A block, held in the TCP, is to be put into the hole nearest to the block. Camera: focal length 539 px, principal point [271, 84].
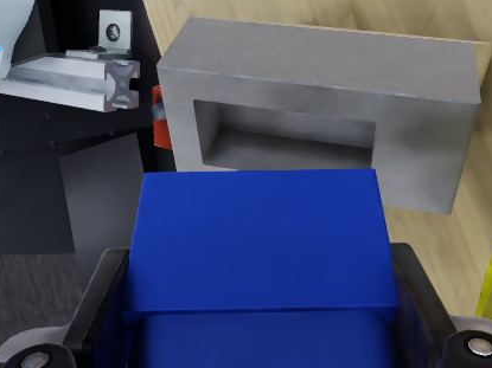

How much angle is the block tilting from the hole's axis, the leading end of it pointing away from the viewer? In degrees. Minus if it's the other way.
-3

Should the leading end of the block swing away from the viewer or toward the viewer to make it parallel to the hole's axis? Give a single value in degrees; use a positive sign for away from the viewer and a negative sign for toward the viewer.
3

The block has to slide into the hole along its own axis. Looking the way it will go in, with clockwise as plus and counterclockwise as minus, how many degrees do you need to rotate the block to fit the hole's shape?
-2°

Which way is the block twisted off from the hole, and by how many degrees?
Clockwise, 2°

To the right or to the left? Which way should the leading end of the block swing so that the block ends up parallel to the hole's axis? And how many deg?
15° right

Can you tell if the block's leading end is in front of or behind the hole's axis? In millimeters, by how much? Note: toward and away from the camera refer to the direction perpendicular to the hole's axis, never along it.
16 mm in front

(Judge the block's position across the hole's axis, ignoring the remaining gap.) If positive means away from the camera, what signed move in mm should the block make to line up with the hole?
+16 mm
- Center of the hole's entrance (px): [282, 145]
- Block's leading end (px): [260, 202]
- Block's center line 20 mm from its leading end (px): [261, 266]
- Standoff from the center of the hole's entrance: 41 mm
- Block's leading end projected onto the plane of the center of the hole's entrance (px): [288, 112]
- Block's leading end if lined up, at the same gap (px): [255, 235]
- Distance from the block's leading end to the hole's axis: 17 mm
